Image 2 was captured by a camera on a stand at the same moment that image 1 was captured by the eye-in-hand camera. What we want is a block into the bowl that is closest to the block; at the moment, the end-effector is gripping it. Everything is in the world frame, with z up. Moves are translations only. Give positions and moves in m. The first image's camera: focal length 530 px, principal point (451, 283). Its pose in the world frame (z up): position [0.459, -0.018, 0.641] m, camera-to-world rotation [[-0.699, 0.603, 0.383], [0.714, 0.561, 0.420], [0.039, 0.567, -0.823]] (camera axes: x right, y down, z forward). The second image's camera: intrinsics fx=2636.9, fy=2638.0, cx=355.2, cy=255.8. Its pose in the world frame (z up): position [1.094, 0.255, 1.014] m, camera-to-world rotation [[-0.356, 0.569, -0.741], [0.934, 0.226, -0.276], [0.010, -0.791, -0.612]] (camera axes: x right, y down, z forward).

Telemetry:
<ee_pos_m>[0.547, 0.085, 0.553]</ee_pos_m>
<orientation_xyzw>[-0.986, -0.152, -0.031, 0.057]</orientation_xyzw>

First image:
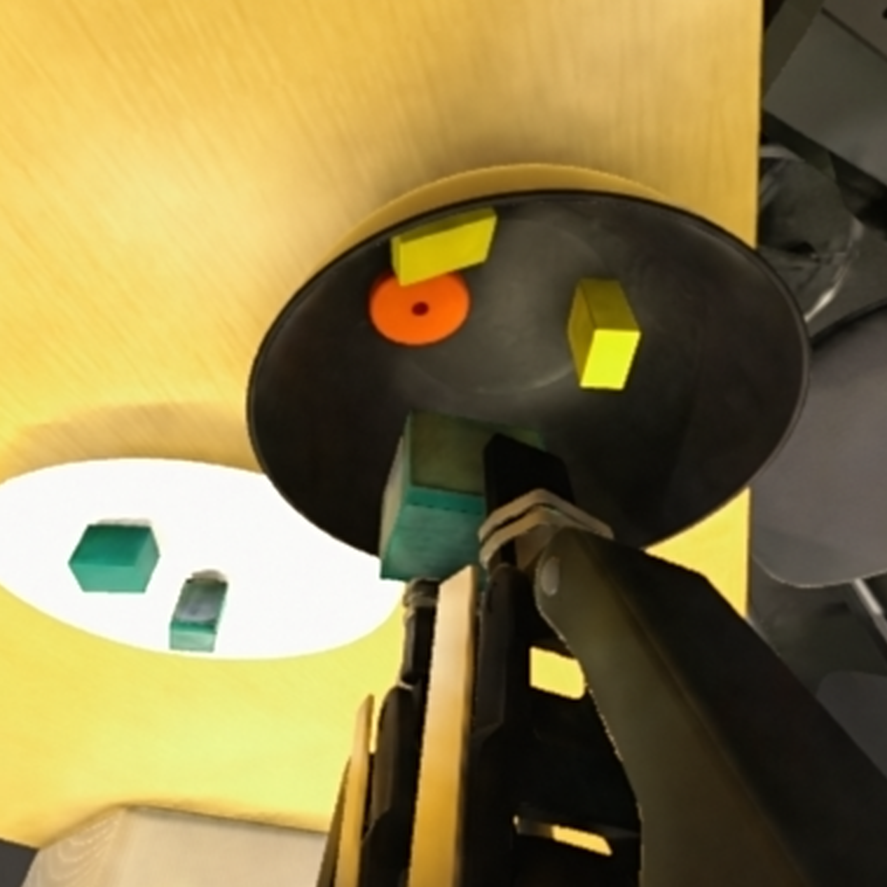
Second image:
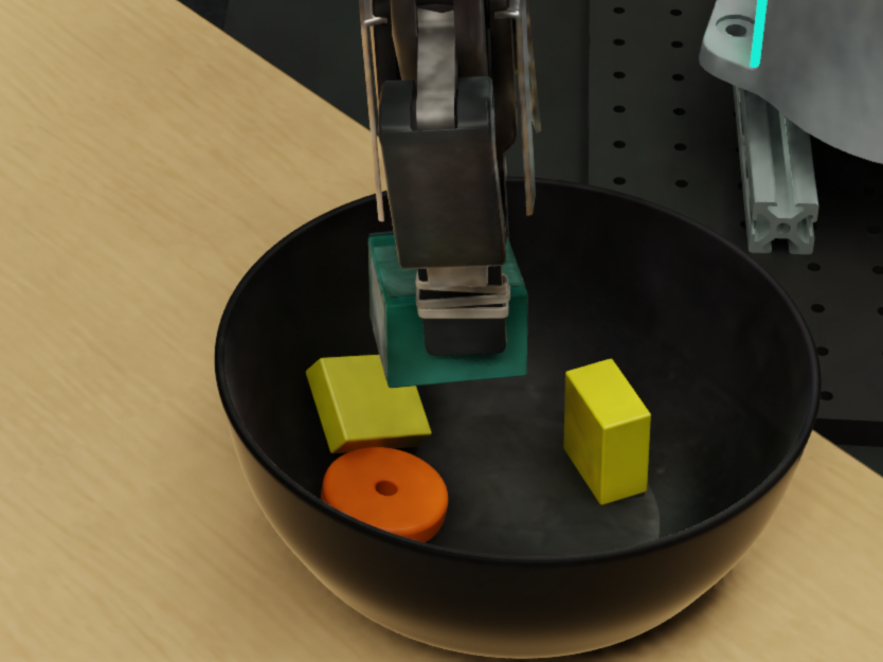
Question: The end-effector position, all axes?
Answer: [0.547, 0.085, 0.553]
